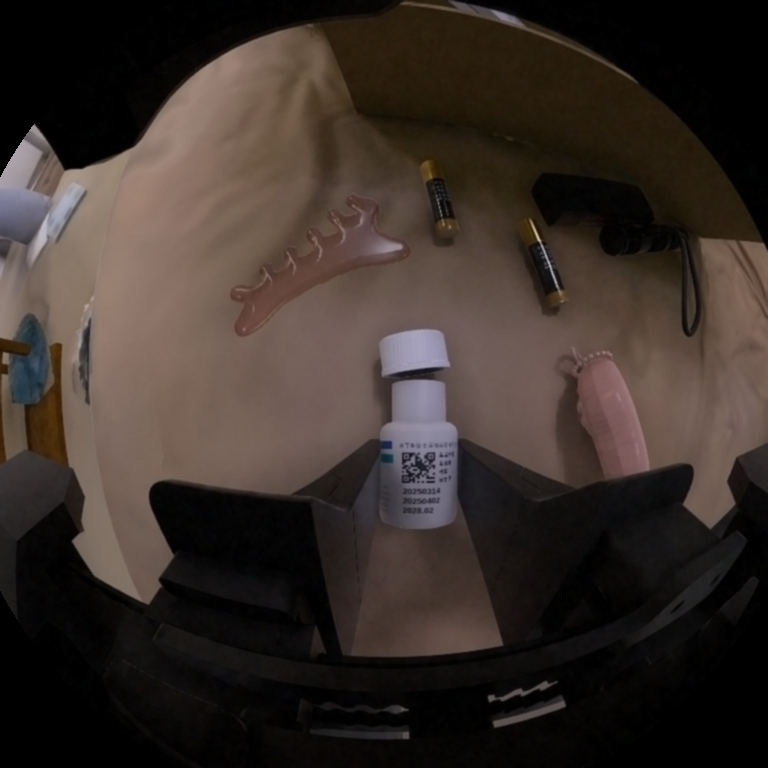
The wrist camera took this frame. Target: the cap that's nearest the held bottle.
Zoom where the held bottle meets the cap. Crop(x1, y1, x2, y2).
crop(290, 340, 500, 550)
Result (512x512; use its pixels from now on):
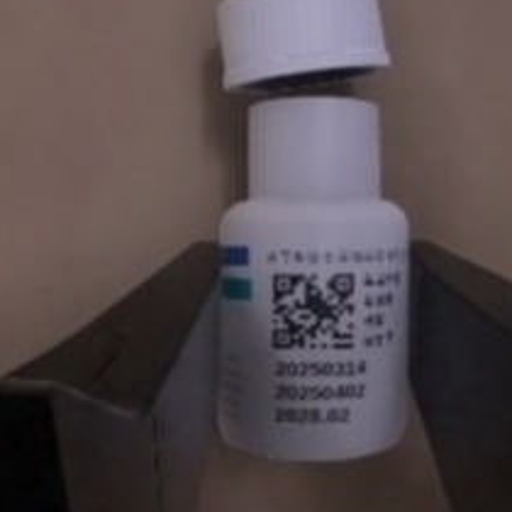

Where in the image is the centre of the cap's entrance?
(307, 79)

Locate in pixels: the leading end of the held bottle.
(313, 110)

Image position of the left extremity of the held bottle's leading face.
(249, 111)

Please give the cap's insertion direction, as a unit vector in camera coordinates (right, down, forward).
[-0.13, -0.99, 0.07]

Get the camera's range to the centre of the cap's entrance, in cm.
10.9 cm

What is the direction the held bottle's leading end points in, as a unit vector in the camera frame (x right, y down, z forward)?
[0.01, -0.98, 0.19]

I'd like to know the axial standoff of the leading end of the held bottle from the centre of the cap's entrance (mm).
4.6

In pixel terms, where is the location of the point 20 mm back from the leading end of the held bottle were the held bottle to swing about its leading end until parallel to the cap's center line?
(331, 244)

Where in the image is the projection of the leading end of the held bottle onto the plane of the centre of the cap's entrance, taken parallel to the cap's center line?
(309, 79)

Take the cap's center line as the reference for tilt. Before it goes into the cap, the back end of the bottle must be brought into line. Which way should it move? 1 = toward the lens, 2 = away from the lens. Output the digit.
2

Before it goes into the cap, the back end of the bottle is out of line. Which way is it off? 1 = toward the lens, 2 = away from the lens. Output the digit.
1

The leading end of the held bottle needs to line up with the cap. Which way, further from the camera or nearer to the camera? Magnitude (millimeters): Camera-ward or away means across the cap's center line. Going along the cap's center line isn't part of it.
Can't tell exactly from this view: probably between 6.0 mm nearer and 10.0 mm further. I'd look again from closer, or from another side.

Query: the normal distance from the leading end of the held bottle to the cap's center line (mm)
0.5
